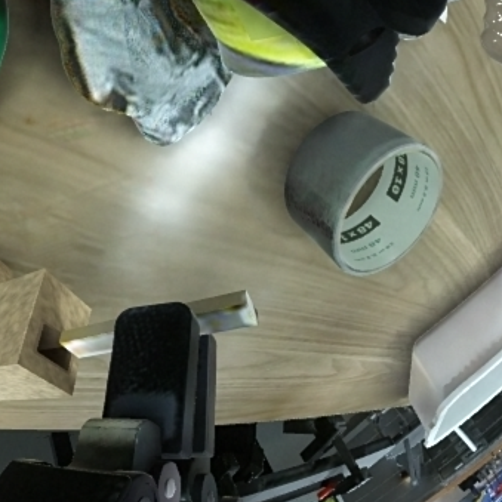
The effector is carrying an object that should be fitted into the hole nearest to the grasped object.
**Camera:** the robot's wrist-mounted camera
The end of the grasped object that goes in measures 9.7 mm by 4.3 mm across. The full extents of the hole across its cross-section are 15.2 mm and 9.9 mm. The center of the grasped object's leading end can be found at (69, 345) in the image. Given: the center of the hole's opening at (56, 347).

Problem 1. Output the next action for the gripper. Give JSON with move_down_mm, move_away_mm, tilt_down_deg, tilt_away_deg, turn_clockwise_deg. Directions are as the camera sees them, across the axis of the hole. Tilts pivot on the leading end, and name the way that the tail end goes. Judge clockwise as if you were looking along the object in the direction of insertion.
{"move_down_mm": 0.1, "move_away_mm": 0.1, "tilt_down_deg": 2, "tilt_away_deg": -3, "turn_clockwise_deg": -6}
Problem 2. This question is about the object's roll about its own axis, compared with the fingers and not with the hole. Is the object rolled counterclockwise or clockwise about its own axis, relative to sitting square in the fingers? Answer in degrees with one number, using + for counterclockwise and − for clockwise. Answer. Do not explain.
-10
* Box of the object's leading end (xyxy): [58, 331, 79, 359]
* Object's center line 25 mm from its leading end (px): (139, 330)
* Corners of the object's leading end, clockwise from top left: (62, 331), (79, 347), (76, 359), (58, 342)
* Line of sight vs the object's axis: 53 degrees
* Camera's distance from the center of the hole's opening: 12.8 cm
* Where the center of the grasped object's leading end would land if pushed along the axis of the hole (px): (55, 347)
